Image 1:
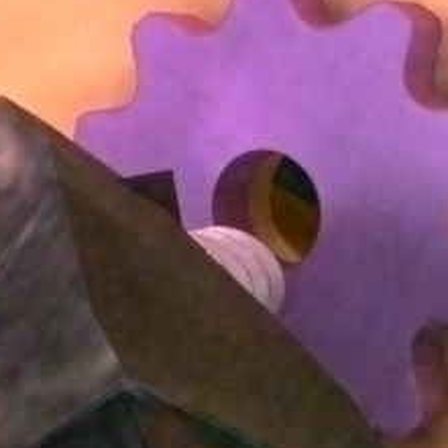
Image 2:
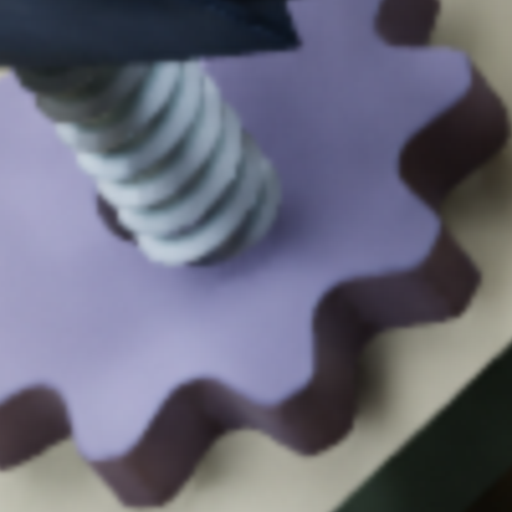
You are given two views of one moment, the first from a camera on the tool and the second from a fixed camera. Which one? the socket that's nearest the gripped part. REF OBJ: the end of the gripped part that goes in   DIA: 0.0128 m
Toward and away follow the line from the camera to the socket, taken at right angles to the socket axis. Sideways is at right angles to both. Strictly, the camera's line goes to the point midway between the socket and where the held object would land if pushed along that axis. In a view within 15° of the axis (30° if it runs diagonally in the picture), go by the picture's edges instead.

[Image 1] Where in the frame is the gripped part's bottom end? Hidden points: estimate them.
[241, 276]
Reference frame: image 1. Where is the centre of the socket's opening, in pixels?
[263, 210]
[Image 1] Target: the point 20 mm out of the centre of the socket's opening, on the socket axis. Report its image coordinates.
[166, 223]
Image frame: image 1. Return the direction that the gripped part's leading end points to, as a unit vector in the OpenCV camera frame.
[0.62, 0.04, 0.79]
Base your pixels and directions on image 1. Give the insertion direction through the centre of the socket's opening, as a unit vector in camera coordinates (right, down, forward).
[0.66, 0.03, 0.75]
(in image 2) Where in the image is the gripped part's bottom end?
[221, 213]
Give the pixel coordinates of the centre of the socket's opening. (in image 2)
[168, 174]
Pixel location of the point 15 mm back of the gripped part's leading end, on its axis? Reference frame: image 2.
[146, 108]
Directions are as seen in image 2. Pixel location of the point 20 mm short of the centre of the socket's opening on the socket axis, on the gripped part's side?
[62, 45]
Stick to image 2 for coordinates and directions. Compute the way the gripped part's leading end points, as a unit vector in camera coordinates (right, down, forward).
[0.44, 0.58, 0.68]
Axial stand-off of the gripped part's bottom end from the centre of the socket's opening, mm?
0.8 mm
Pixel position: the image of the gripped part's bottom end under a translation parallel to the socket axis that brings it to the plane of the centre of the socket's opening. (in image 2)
[225, 218]
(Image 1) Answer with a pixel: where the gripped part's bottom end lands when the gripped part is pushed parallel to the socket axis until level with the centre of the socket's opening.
[245, 276]
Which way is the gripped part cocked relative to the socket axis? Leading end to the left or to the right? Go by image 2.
Left
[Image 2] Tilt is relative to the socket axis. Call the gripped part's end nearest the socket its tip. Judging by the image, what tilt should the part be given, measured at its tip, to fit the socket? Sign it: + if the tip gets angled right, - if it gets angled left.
2°
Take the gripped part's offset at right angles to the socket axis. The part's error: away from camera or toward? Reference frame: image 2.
Toward the camera.
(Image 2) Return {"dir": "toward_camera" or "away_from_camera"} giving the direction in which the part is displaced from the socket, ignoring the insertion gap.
{"dir": "toward_camera"}
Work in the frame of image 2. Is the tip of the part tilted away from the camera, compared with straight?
No
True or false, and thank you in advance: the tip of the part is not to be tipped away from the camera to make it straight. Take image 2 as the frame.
False
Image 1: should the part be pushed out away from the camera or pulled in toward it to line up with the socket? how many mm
pulled in toward the camera, 4.0 mm
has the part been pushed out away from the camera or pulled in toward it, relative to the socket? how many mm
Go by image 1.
pushed out away from the camera, 4.0 mm
